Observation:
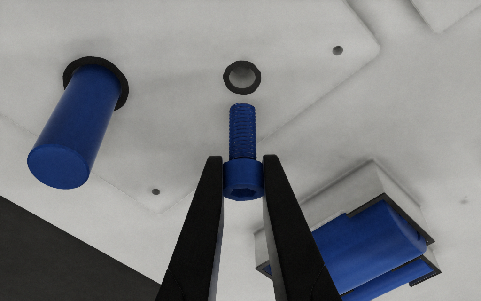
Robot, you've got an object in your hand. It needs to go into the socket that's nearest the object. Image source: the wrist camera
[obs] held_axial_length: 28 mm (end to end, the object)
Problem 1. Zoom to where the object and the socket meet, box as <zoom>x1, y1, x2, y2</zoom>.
<zoom>130, 10, 330, 210</zoom>
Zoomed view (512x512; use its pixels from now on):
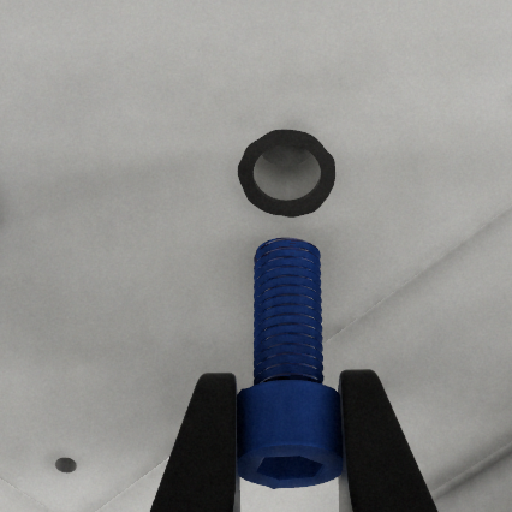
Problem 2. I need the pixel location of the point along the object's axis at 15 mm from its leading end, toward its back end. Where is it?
(288, 362)
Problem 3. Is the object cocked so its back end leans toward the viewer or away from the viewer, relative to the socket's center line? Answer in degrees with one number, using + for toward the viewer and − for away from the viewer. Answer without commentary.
-23
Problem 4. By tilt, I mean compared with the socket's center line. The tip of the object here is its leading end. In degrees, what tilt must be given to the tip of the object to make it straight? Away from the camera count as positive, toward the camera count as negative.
+23°
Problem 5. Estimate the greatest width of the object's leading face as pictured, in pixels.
66
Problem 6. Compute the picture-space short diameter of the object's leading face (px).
36
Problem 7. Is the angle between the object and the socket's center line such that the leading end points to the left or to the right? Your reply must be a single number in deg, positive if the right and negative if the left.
1
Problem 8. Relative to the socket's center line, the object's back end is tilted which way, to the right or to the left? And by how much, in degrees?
1 degree left
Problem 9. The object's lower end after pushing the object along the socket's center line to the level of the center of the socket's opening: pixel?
(285, 191)
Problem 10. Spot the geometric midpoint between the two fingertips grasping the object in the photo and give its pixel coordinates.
(277, 387)
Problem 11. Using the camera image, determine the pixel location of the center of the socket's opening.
(286, 174)
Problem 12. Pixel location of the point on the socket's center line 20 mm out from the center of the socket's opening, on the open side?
(289, 260)
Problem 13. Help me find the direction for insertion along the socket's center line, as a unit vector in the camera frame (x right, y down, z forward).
[-0.01, -0.62, 0.78]
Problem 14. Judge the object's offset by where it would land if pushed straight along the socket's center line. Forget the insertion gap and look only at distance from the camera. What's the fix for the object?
Move it toward the camera.
